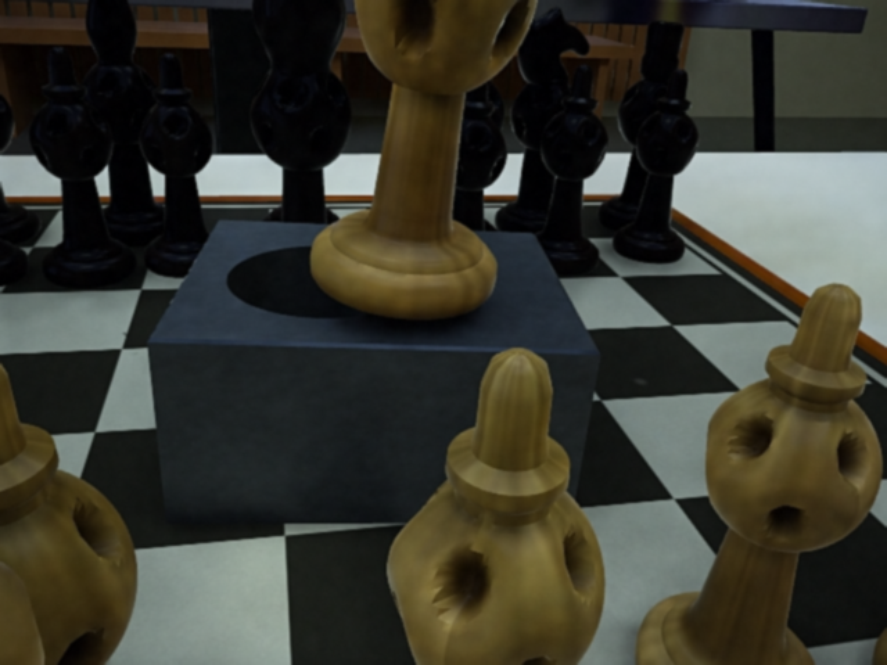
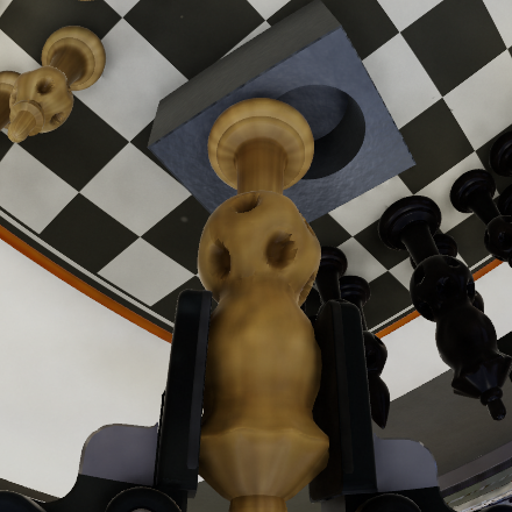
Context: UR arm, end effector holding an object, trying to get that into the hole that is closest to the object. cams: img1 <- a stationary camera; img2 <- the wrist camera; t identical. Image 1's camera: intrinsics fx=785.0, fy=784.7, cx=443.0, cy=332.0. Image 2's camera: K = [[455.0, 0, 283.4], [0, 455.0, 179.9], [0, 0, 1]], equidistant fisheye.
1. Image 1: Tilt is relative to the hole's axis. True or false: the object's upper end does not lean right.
false

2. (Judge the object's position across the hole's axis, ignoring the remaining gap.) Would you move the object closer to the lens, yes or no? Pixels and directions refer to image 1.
No

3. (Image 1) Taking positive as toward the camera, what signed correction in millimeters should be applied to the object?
-10.2 mm

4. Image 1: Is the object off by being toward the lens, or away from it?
Toward the lens, 10.2 mm.

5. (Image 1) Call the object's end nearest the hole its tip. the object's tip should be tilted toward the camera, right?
yes

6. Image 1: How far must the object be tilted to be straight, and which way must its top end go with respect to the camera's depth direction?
3 degrees, top end away from the camera

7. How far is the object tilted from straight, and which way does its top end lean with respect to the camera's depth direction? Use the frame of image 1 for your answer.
3 degrees, top end toward the camera

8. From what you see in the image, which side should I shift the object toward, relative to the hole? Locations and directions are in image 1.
The left

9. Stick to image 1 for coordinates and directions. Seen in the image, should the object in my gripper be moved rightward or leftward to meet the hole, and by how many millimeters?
Leftward, 15.2 mm

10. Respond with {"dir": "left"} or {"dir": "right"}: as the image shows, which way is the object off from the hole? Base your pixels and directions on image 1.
{"dir": "right"}
